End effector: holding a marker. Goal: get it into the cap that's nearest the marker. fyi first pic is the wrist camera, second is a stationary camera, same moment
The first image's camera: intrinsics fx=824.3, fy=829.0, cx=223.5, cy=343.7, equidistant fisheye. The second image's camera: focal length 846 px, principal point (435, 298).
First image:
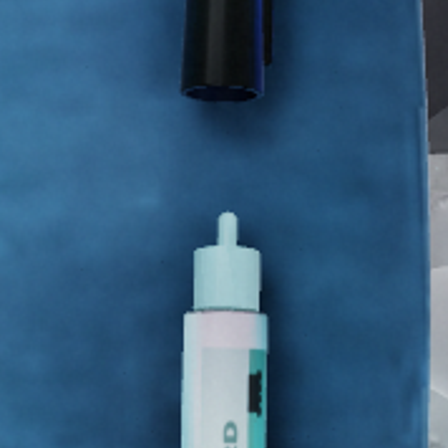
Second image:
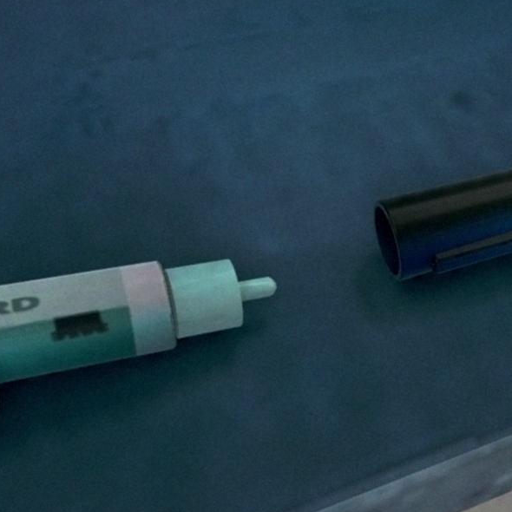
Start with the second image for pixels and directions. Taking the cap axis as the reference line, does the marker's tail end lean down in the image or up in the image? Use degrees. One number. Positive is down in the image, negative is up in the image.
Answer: -5

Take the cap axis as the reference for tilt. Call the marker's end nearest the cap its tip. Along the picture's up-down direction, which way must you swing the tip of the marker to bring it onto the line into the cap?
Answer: Upward

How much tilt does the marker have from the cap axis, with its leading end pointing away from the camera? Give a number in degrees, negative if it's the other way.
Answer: 7

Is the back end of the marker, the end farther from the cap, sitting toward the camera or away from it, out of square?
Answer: Toward the camera

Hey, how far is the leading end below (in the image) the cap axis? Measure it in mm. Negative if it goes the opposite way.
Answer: 2.4

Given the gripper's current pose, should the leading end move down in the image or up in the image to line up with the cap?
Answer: Up

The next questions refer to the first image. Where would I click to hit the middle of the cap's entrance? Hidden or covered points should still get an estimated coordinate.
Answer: (221, 94)

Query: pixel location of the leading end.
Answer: (228, 212)

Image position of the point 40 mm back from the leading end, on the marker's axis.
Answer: (224, 420)

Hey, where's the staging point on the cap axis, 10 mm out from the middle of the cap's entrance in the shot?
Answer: (220, 145)

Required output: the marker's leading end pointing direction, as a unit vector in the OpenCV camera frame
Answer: [0.02, -1.00, 0.06]

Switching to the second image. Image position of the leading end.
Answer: (275, 285)

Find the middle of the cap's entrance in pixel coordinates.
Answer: (386, 240)

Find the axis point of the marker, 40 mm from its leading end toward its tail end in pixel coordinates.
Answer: (44, 326)

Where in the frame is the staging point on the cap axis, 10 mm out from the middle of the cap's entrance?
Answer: (337, 254)

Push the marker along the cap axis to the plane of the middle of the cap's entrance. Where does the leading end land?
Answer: (390, 253)

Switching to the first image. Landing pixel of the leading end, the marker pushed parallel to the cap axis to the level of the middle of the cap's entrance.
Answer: (230, 96)
